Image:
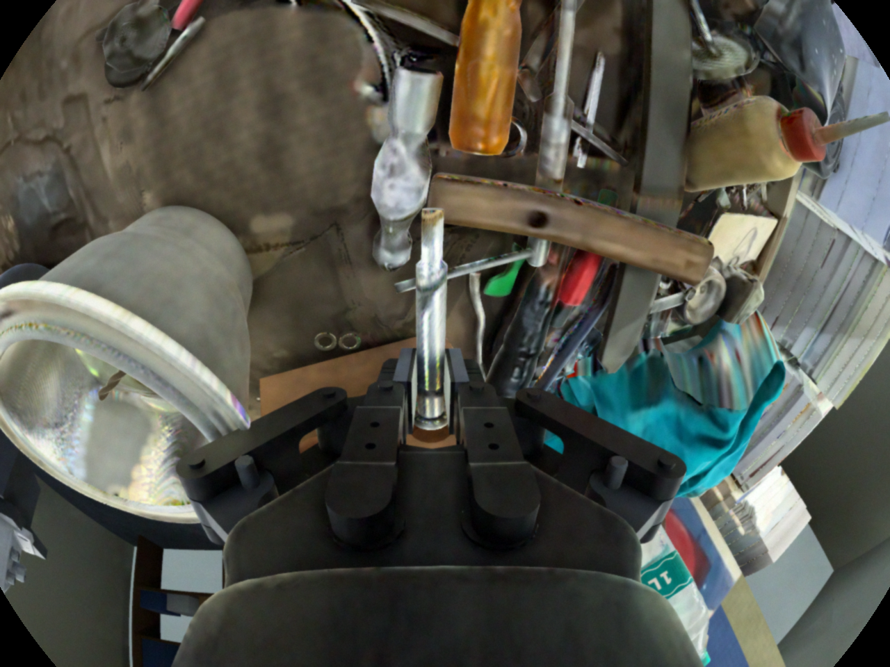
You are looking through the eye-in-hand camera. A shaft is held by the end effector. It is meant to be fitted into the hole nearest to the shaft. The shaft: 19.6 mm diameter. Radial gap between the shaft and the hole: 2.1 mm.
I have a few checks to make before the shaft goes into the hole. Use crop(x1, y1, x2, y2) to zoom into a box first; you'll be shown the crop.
crop(320, 270, 530, 480)
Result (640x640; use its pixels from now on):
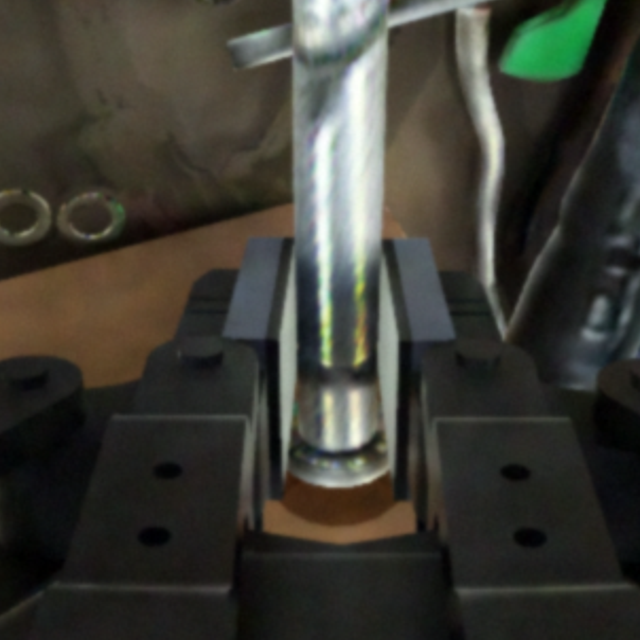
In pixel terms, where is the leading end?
(336, 449)
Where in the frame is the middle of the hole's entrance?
(338, 464)
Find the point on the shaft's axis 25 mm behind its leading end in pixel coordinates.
(337, 319)
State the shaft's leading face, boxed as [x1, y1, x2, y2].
[276, 410, 398, 491]
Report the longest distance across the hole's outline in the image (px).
146
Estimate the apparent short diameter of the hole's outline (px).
120
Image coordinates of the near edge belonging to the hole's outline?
(340, 527)
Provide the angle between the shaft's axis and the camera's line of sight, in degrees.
49
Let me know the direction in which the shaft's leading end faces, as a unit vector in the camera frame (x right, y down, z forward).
[-0.03, 0.89, 0.46]
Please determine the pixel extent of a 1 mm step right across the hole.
6.2
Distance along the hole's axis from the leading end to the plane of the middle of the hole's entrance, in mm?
4 mm
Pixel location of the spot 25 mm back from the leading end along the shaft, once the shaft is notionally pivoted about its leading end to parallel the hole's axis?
(333, 345)
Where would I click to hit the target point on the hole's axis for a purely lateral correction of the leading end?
(337, 450)
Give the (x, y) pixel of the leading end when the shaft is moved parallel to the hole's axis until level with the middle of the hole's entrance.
(337, 463)
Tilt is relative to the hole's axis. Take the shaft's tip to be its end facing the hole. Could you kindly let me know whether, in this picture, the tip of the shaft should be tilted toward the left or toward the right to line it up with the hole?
The tip should be tilted toward the right.
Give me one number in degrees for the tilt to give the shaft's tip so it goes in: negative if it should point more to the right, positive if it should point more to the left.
-2°
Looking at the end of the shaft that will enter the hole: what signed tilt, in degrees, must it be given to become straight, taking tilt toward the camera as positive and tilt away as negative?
-13°
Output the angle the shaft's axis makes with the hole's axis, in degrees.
13
